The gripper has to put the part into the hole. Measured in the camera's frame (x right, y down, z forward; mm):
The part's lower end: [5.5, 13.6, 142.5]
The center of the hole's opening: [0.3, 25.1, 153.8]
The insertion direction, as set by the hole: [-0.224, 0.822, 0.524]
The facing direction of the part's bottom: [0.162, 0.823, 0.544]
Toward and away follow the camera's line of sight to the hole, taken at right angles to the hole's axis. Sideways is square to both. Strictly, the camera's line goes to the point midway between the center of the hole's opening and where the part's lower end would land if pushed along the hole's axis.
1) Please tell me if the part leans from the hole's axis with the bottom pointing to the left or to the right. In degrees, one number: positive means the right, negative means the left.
22
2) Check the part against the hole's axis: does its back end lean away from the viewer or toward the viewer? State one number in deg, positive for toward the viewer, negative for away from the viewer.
6
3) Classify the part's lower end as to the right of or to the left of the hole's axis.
right
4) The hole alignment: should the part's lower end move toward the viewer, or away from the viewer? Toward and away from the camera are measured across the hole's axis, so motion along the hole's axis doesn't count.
away
